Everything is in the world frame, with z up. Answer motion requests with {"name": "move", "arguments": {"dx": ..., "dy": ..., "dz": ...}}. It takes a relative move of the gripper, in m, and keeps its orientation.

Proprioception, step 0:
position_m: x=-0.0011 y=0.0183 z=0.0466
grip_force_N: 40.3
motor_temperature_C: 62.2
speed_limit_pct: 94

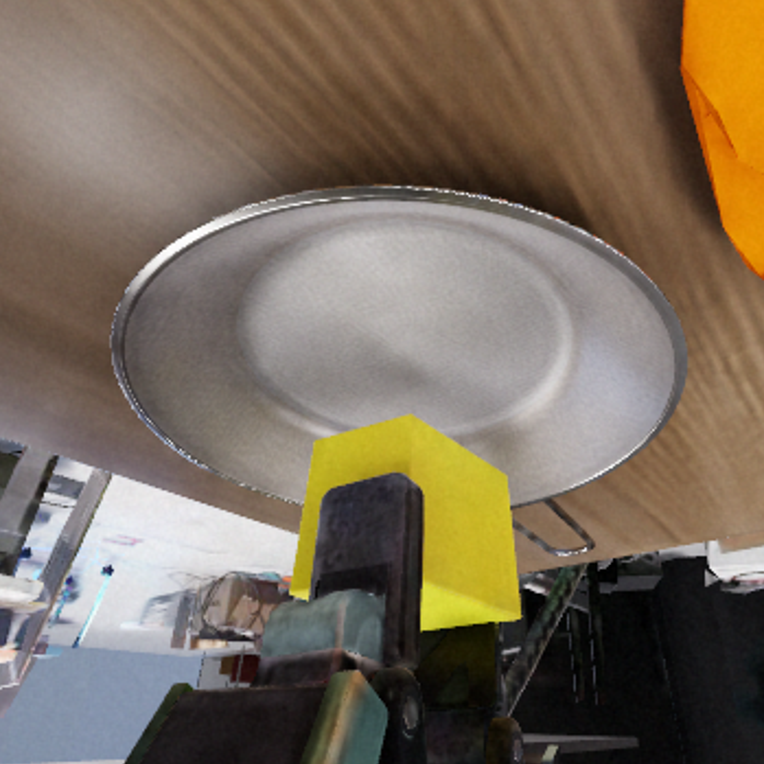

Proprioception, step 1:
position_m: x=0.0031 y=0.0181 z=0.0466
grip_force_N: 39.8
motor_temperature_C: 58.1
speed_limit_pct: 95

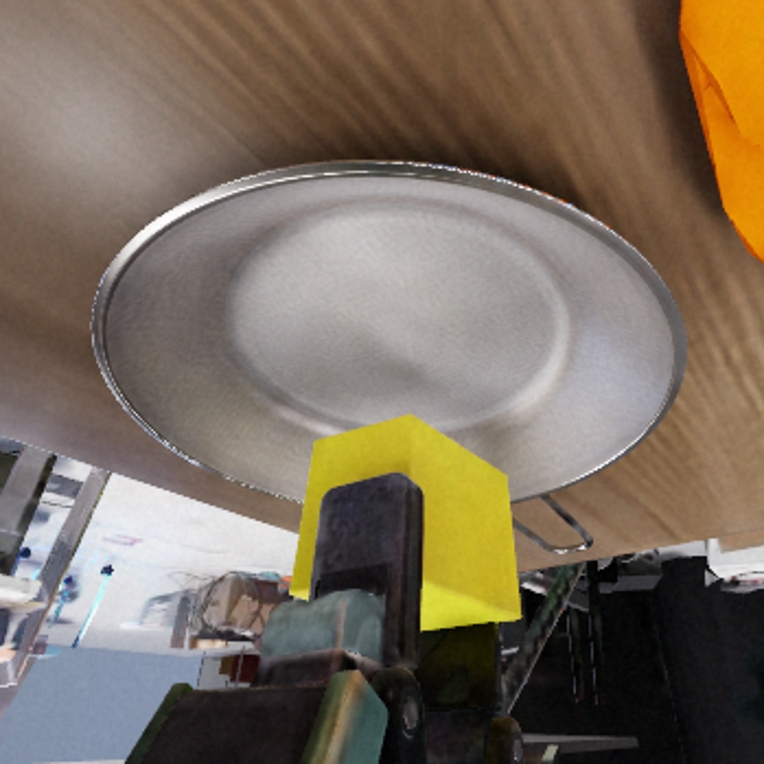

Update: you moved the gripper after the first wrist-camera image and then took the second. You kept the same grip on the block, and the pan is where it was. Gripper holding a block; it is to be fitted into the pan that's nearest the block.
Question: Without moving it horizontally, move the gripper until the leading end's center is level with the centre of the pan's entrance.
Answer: {"name": "move", "arguments": {"dx": 0.0000, "dy": 0.0000, "dz": -0.0060}}
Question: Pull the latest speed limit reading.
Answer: 95%
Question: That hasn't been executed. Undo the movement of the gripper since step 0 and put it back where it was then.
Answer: {"name": "move", "arguments": {"dx": -0.0042, "dy": 0.0002, "dz": 0.0000}}
